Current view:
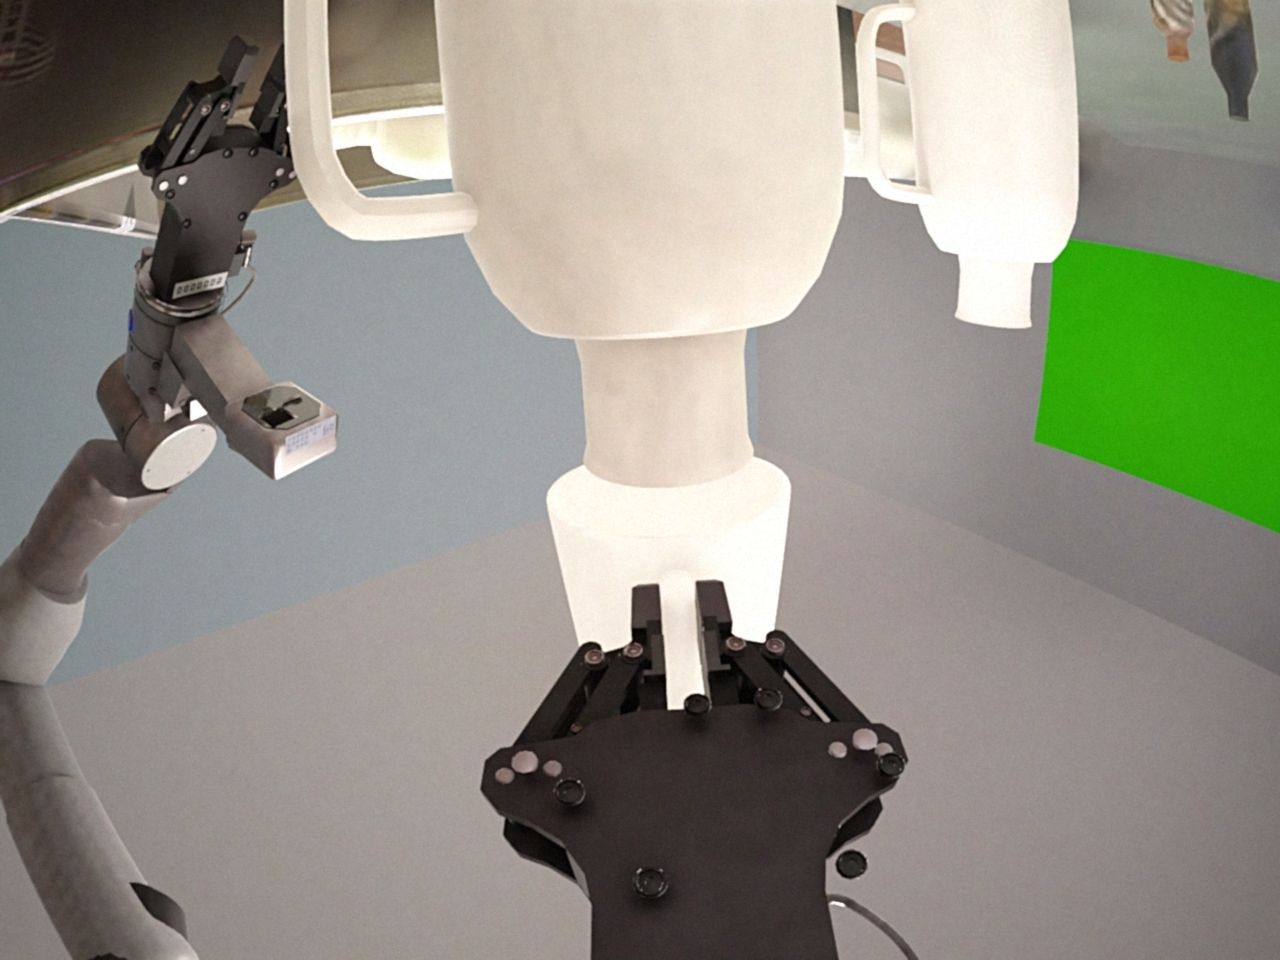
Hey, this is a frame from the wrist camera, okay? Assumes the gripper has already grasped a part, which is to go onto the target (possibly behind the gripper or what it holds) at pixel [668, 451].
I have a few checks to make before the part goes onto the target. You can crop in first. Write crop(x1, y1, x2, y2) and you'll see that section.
crop(520, 370, 880, 730)
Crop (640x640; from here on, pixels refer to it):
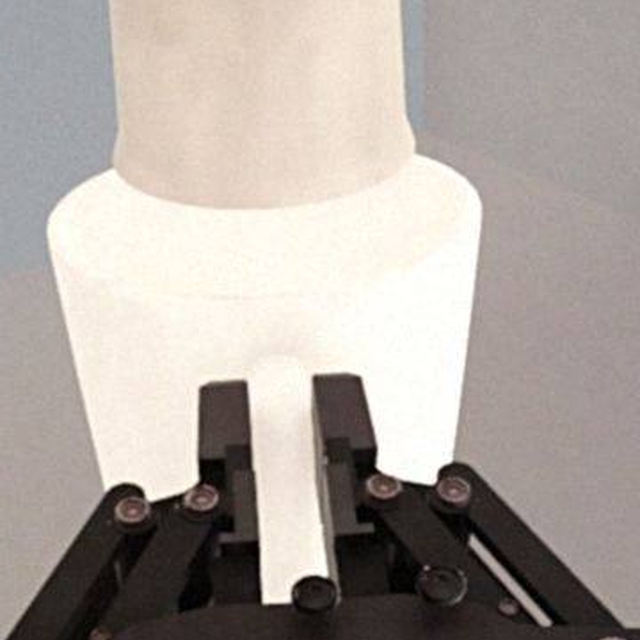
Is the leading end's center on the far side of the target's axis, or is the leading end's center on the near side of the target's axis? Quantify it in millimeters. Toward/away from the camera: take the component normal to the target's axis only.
0.5 mm to the far side
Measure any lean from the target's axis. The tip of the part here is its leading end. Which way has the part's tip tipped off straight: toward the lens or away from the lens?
Away from the lens, by 4°.
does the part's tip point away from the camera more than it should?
yes
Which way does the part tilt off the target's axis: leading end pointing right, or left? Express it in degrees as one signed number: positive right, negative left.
0
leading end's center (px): (263, 204)
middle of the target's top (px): (263, 145)
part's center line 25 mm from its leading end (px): (269, 310)
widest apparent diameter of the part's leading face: 432 px
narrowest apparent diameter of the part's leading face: 160 px
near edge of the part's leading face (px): (268, 299)
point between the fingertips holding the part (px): (278, 397)
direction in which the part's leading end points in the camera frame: [-0.07, -0.93, -0.35]
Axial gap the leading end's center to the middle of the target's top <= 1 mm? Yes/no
no
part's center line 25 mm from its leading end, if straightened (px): (269, 306)
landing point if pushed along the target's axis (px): (259, 144)
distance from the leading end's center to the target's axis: 0.9 mm
